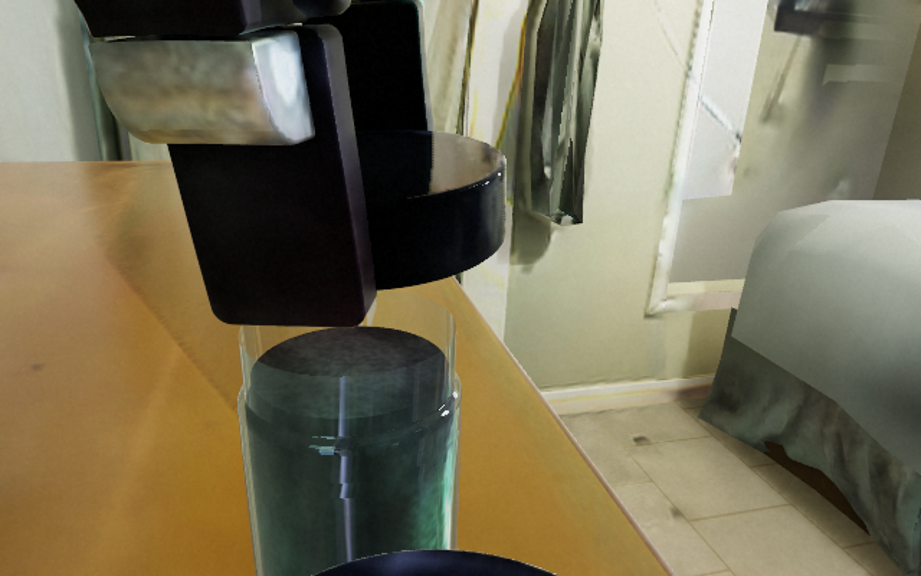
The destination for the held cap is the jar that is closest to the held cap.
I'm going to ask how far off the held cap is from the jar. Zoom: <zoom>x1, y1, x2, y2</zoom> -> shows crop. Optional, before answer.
<zoom>120, 56, 640, 576</zoom>
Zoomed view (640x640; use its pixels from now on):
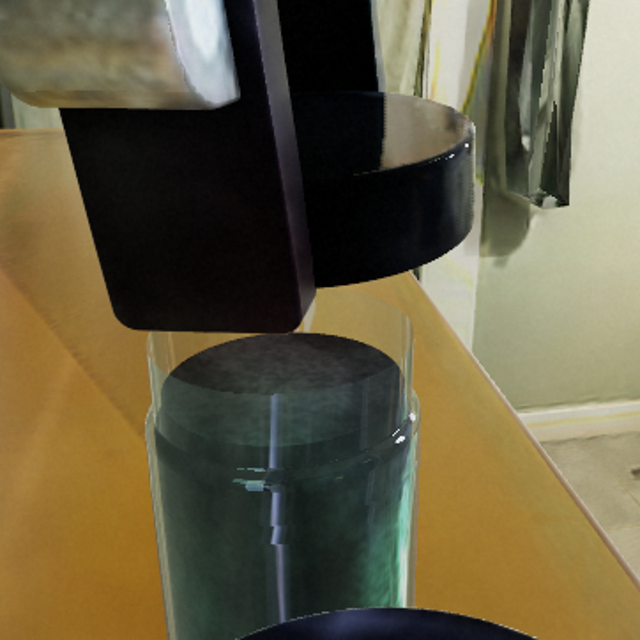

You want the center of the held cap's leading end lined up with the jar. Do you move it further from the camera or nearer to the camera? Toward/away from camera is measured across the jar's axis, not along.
further

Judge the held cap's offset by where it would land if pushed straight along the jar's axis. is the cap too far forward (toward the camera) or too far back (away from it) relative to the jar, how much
too far forward, 2 mm

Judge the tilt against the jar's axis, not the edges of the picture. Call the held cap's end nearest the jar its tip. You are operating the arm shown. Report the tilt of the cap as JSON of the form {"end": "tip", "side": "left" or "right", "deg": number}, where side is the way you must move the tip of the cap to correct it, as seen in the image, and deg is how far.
{"end": "tip", "side": "left", "deg": 4}

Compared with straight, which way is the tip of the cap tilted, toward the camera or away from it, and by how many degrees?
Away from the camera, 6°

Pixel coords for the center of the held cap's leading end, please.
(316, 217)

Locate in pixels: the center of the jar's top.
(285, 380)

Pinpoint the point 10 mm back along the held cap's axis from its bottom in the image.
(310, 148)

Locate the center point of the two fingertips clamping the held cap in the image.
(284, 240)

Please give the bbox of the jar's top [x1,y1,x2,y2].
[159, 332, 404, 446]

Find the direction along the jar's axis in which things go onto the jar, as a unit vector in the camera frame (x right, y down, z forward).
[-0.03, 0.94, 0.35]

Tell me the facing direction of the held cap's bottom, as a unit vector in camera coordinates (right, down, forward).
[0.02, 0.89, 0.46]

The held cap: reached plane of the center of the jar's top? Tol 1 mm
no

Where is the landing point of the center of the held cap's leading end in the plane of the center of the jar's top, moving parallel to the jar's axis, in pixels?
(319, 384)

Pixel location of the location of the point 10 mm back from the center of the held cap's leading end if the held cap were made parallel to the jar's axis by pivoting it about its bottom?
(314, 146)
